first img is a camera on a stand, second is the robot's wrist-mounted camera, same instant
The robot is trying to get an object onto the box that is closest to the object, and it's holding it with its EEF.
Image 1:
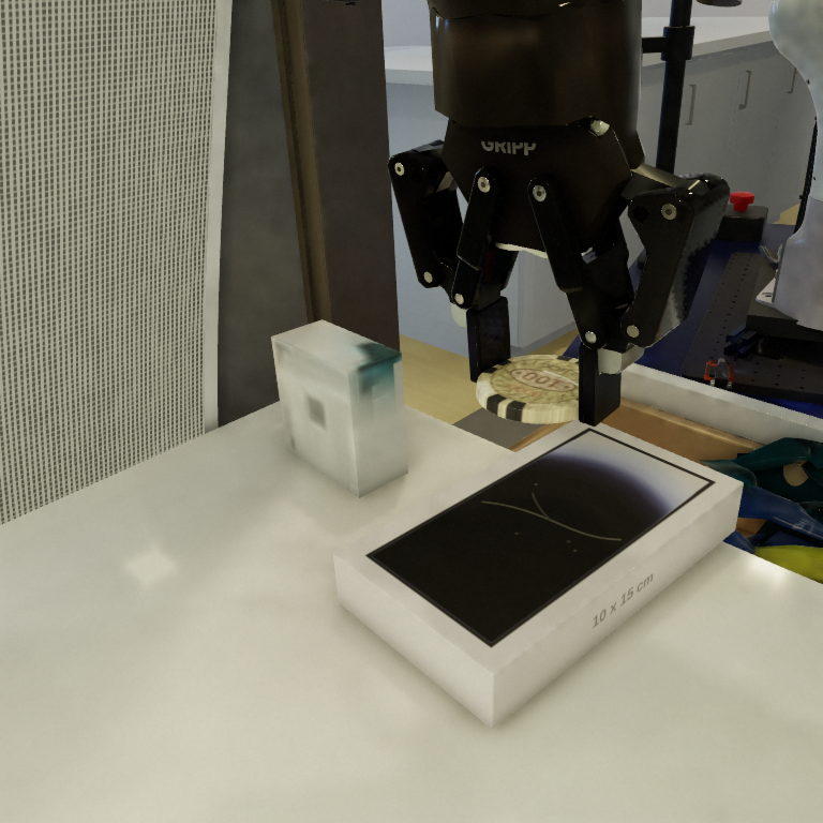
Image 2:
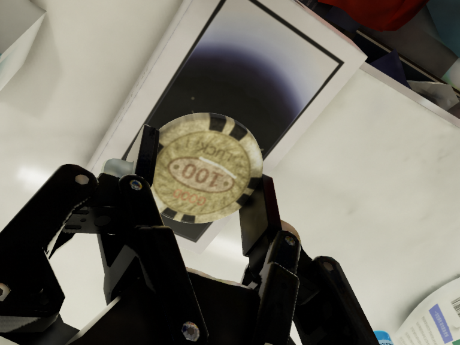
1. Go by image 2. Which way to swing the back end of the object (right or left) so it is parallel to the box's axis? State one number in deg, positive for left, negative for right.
0

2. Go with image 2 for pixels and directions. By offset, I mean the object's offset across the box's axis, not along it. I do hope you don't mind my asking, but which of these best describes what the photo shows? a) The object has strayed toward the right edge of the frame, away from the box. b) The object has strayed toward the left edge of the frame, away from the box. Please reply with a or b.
b

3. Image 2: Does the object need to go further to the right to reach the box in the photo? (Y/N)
Y

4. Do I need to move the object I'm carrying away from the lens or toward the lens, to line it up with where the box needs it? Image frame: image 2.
I need to move it away from the lens.

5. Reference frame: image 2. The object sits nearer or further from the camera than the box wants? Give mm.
Nearer, 15 mm.

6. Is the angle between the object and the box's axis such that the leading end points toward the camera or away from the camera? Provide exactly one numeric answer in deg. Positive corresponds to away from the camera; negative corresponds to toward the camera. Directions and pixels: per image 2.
1
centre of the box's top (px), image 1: (547, 515)
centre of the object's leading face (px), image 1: (541, 393)
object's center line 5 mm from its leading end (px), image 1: (541, 383)
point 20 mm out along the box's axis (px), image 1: (549, 479)
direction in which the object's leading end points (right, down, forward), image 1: [0.04, 0.88, 0.46]
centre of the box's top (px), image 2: (209, 135)
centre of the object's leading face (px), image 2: (200, 167)
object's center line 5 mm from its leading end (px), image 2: (201, 173)
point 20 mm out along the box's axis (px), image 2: (210, 153)
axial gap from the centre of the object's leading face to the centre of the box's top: 55 mm
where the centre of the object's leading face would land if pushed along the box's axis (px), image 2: (197, 113)
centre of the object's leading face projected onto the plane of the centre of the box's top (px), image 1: (537, 496)
